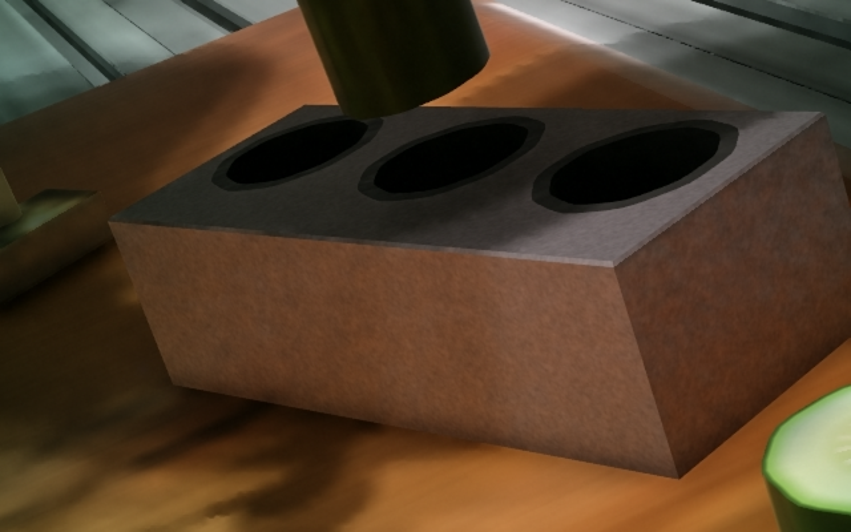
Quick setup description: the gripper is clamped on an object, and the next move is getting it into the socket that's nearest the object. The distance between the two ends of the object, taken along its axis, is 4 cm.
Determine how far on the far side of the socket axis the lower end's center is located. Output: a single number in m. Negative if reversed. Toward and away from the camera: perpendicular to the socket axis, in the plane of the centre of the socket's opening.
0.0028
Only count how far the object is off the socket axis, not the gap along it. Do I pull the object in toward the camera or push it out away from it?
Pull it in toward the camera, 2.8 mm.
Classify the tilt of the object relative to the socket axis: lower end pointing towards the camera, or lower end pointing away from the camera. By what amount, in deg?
1° away
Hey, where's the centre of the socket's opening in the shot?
x=449, y=157
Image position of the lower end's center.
x=414, y=82
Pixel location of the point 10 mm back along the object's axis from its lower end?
x=394, y=29
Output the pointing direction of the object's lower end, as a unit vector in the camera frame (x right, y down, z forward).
[0.34, 0.86, 0.37]
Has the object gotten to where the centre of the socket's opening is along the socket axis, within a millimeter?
No
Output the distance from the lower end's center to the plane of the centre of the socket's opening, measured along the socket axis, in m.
0.0138
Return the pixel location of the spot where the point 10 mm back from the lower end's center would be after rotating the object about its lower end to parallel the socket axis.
x=396, y=28
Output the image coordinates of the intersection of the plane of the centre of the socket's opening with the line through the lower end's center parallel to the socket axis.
x=439, y=155
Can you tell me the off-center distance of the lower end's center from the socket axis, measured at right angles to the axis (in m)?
0.0032
